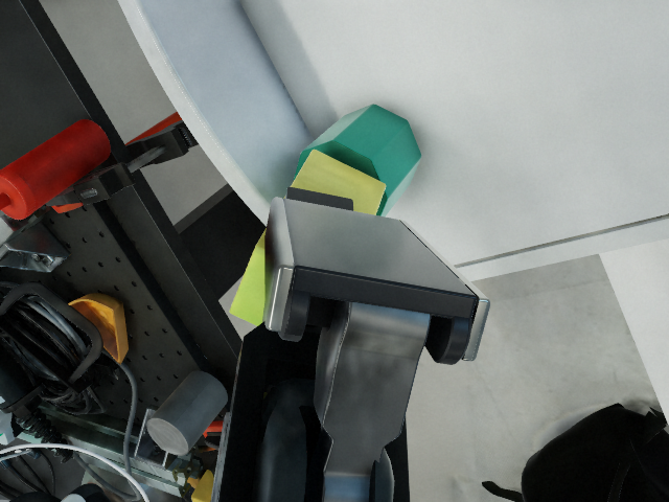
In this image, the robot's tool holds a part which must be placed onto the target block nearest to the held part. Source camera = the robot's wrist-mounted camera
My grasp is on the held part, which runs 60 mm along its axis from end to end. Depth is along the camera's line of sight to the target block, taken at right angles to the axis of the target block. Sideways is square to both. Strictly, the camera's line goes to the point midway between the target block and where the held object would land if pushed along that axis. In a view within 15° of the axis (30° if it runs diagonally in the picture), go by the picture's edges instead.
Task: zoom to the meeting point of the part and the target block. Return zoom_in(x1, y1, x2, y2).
zoom_in(220, 80, 410, 270)
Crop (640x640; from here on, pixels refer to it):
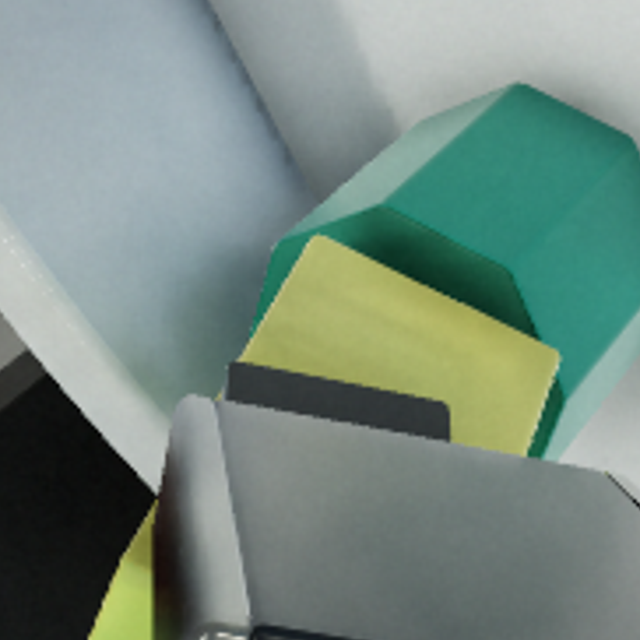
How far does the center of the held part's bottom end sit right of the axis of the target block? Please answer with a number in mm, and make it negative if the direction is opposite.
0.3
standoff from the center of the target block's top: 4.4 mm
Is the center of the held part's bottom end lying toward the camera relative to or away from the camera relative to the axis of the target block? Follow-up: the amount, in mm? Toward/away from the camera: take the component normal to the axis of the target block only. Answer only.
toward, 0.2 mm
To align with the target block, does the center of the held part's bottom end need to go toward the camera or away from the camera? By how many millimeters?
away, 0.2 mm
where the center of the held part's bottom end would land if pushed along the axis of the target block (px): (405, 377)
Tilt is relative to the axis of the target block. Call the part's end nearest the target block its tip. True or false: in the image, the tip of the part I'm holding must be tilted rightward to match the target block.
True
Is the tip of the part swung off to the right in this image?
No.
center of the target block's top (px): (402, 377)
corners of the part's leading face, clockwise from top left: (315, 228), (565, 349), (456, 549), (225, 438)
